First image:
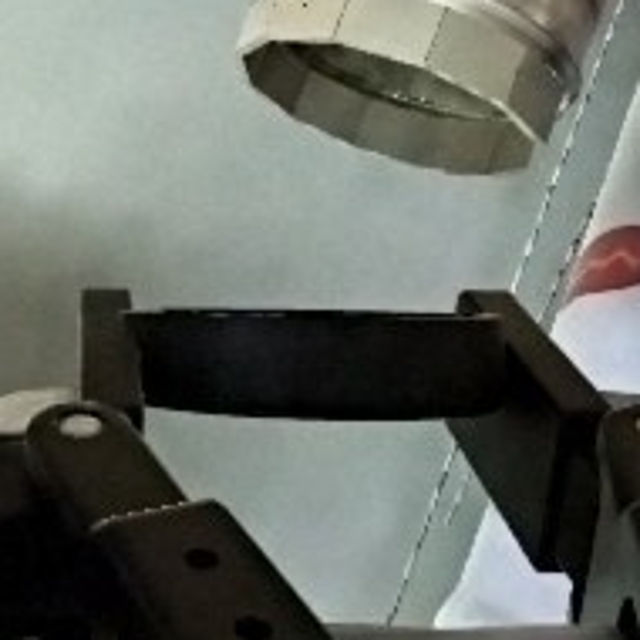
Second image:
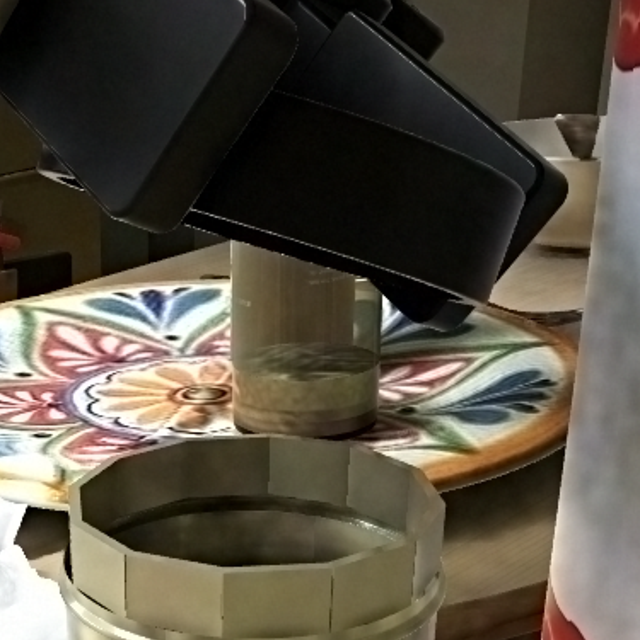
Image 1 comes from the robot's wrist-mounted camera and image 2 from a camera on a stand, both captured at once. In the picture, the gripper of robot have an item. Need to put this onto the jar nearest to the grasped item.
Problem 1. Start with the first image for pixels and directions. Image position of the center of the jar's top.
(382, 111)
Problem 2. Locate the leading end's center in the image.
(305, 312)
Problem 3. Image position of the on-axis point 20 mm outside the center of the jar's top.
(331, 244)
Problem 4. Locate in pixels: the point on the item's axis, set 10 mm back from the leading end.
(305, 387)
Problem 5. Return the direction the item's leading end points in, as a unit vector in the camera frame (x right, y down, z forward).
[0.01, -1.00, 0.07]
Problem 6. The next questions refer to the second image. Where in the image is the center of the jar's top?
(249, 494)
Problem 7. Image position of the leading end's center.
(256, 239)
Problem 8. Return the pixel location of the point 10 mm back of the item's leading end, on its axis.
(288, 145)
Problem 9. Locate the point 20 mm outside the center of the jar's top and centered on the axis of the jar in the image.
(253, 328)
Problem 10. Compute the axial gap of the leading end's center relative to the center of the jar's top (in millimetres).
30
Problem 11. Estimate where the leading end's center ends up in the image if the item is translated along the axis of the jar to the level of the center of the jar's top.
(251, 495)
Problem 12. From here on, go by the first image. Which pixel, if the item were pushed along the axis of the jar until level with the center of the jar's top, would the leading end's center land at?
(382, 111)
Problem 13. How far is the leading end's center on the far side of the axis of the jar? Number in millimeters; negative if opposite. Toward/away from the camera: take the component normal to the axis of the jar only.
0
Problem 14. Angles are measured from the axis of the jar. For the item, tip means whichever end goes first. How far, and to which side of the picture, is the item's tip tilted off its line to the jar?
21° to the left
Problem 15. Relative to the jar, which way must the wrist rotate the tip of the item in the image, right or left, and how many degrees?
Right, 21 degrees
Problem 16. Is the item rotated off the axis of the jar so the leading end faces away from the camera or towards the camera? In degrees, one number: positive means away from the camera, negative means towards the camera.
-9
